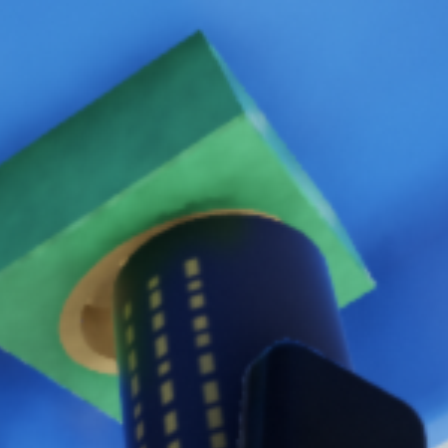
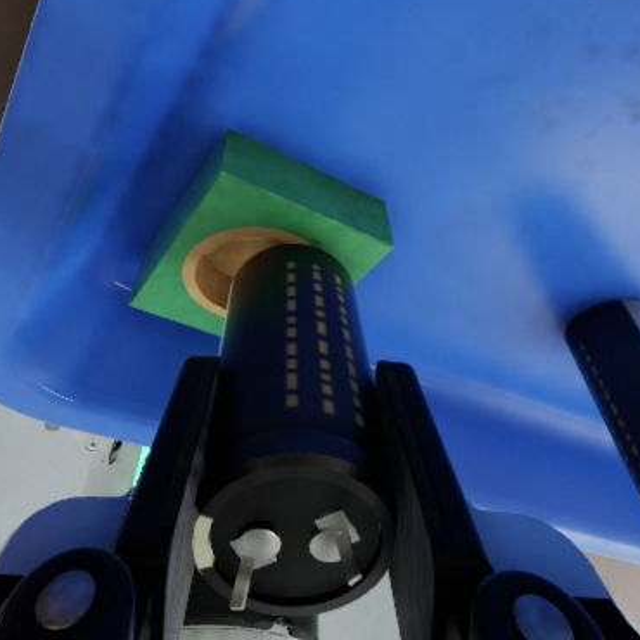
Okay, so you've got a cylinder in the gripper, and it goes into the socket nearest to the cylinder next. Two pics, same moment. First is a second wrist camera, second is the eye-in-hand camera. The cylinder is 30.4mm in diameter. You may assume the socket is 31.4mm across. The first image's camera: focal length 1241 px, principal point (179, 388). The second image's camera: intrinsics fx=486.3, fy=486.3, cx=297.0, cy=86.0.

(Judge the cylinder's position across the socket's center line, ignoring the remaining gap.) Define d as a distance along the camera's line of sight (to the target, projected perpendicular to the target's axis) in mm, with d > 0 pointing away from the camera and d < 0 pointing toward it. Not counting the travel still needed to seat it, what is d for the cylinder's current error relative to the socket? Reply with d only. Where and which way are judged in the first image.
-7.9
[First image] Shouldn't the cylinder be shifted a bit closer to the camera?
No
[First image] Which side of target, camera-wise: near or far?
Near.
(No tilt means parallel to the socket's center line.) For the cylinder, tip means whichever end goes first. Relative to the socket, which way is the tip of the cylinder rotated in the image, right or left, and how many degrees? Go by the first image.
Right, 11 degrees
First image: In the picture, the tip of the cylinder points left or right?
right
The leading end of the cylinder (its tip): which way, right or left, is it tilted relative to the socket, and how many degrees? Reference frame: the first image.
Right, 11°
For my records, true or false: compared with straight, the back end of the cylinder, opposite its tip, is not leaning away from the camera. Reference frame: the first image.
True
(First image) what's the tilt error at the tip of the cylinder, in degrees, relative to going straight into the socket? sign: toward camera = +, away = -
-13°
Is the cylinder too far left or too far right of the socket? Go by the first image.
right
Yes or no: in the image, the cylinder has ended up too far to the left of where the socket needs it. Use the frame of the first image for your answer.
No
